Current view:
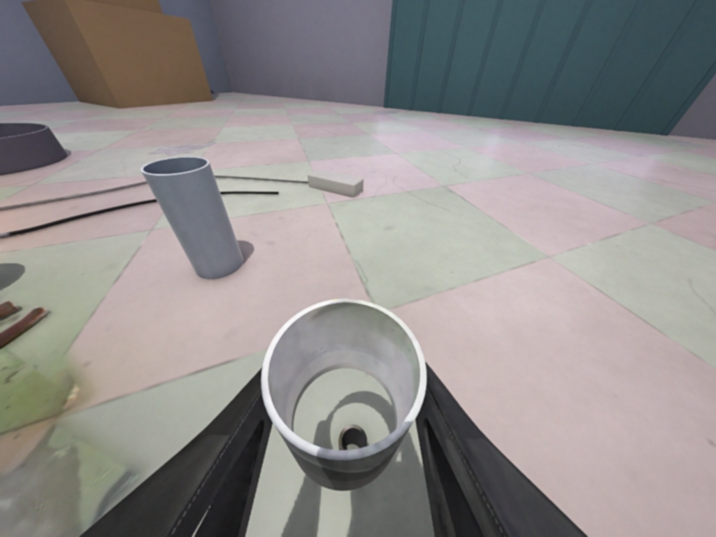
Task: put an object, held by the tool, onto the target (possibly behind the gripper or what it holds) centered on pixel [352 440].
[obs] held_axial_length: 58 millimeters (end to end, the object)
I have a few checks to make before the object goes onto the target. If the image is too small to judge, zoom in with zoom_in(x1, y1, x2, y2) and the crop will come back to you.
zoom_in(250, 350, 430, 530)
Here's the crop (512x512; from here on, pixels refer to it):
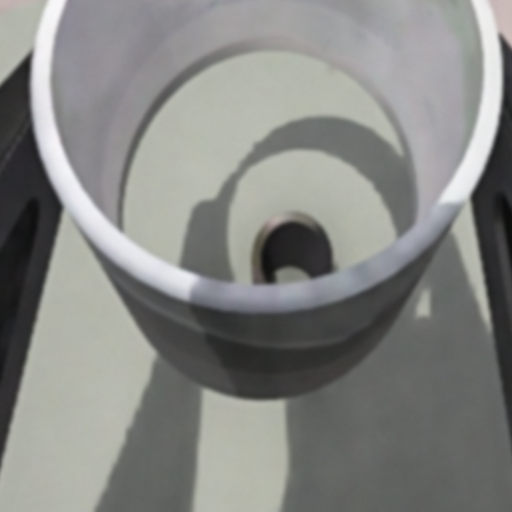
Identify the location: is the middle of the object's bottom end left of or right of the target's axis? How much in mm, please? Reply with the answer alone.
5 mm left
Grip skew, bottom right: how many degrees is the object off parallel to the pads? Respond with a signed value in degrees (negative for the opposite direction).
0
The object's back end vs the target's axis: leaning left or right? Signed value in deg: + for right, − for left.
0
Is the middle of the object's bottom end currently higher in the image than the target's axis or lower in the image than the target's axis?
lower
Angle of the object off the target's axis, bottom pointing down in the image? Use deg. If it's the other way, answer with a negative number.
-1
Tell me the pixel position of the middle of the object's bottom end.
(269, 191)
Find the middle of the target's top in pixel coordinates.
(292, 257)
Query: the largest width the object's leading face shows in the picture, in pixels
359
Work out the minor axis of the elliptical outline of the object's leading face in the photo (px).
312
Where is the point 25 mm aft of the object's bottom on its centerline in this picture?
(270, 134)
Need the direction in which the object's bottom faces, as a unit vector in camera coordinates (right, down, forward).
[-0.04, 0.75, 0.66]
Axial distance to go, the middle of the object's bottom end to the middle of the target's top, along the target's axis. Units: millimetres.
Can't tell exactly when looking along the axis: roughly 29 to 48 mm. A side view would help.
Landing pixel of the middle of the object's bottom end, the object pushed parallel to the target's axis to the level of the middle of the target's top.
(270, 266)
